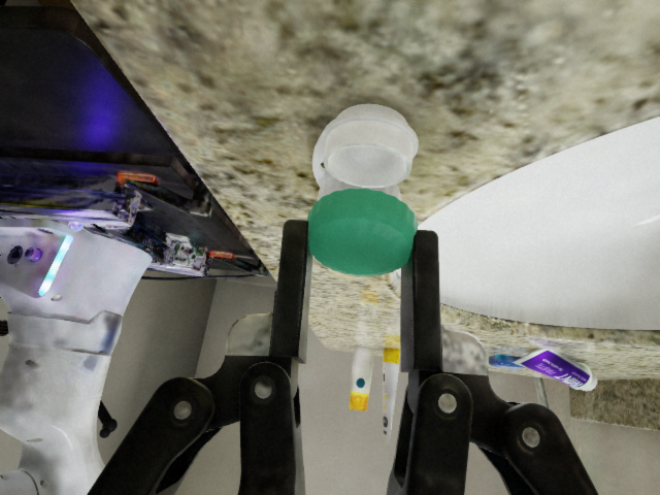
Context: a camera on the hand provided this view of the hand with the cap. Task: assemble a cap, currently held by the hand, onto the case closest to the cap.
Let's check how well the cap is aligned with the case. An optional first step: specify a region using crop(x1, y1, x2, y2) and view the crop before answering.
crop(260, 110, 440, 290)
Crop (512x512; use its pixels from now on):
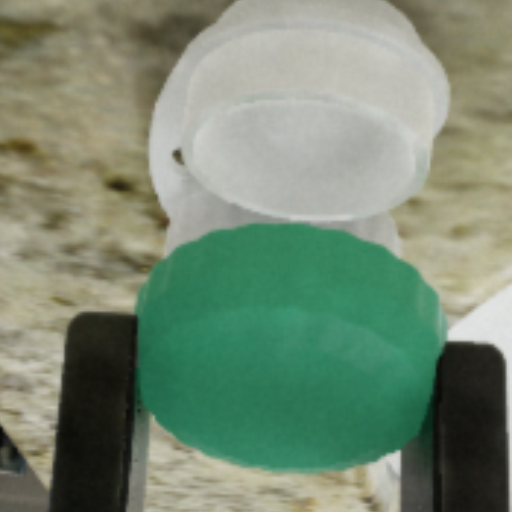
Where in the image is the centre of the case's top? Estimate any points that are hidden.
(302, 163)
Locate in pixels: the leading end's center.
(289, 327)
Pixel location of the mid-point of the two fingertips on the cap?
(283, 354)
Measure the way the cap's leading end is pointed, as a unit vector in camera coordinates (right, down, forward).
[0.13, -0.82, 0.56]
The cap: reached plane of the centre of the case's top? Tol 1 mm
No
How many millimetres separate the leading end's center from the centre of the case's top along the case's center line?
19 mm
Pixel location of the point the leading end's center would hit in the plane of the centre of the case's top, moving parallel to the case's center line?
(308, 163)
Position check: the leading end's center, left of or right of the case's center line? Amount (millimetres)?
Right, 1 mm
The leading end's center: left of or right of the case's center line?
Right
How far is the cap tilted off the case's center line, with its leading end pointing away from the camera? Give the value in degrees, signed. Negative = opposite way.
15
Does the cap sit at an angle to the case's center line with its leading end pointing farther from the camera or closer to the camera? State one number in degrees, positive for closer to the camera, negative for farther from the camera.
-15
